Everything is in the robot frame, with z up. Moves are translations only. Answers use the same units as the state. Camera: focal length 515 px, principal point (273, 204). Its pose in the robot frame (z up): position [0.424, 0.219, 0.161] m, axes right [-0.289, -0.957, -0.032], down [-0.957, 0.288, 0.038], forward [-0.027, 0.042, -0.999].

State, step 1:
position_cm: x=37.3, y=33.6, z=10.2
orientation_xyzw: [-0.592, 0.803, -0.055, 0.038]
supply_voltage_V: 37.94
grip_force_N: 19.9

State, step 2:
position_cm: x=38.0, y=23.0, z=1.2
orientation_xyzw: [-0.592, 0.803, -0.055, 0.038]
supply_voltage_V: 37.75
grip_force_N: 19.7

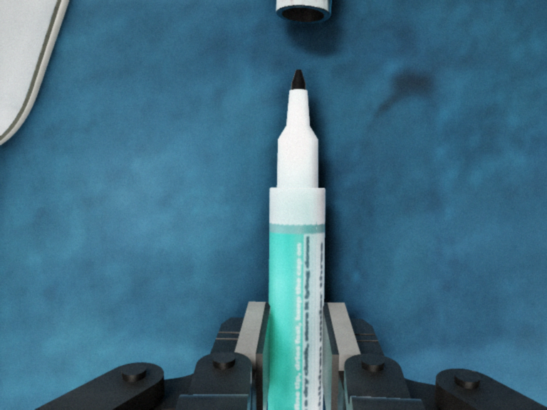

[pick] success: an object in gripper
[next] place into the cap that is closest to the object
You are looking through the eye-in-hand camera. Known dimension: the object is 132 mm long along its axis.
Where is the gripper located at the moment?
x=38.0, y=23.0, z=1.2
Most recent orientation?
[-0.592, 0.803, -0.055, 0.038]
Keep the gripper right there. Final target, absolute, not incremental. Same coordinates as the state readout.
x=38.0, y=23.0, z=1.2
